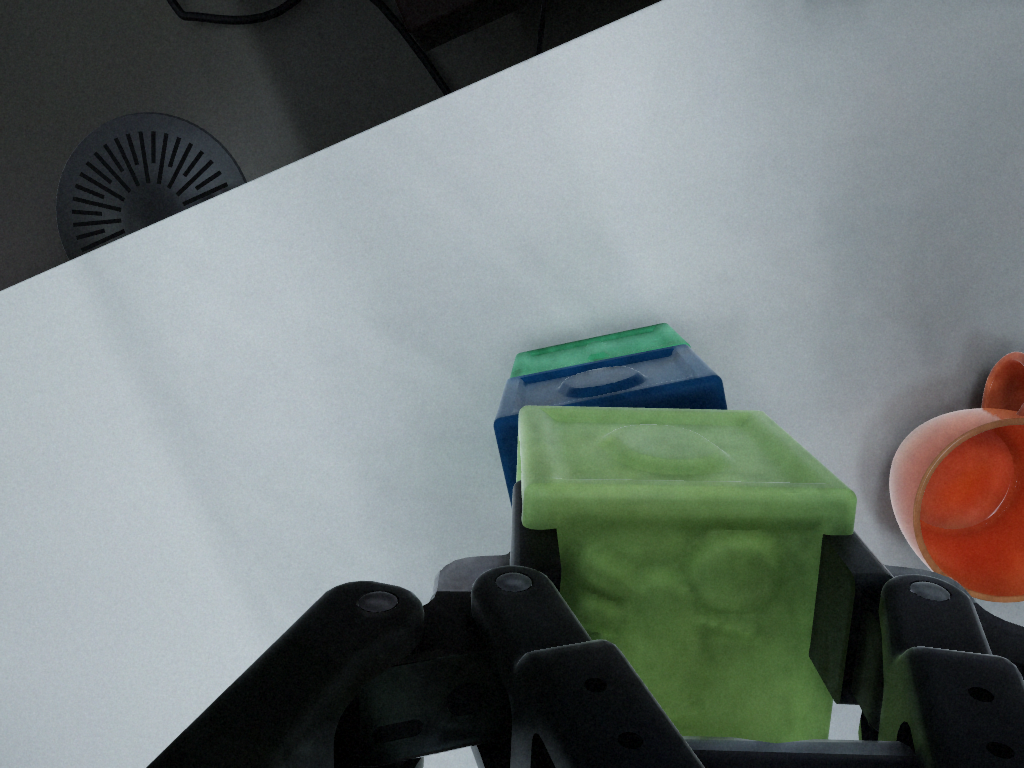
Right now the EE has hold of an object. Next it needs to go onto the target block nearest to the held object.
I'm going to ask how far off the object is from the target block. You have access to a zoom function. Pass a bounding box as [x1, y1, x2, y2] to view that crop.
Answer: [440, 180, 980, 720]
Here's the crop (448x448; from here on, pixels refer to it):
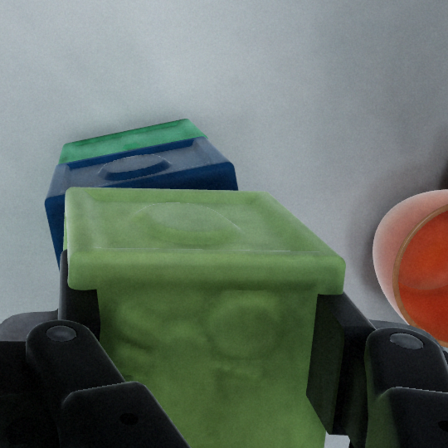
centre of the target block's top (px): x=155, y=273
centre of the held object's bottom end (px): x=161, y=283
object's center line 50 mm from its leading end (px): x=196, y=374
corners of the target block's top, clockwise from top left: x=42, y=199, x=234, y=161, x=266, y=345, x=81, y=377
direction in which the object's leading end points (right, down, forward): [-0.01, -0.22, 0.98]
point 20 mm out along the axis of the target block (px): x=161, y=298
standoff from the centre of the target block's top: 9 mm
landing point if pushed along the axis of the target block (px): x=158, y=273

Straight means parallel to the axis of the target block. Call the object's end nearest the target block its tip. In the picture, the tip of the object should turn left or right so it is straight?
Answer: right

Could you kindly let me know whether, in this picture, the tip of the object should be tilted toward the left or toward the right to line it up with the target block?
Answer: The tip should be tilted toward the right.

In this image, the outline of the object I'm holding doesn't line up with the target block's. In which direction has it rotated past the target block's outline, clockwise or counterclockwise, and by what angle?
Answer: Clockwise, 14°.

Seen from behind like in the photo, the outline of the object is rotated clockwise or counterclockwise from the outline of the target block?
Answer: clockwise

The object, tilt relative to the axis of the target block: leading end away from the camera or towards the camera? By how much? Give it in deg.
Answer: towards, 3°

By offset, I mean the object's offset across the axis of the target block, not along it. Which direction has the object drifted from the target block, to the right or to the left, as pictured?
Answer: It has drifted to the right.

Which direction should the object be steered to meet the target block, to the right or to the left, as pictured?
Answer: It should be steered to the left.
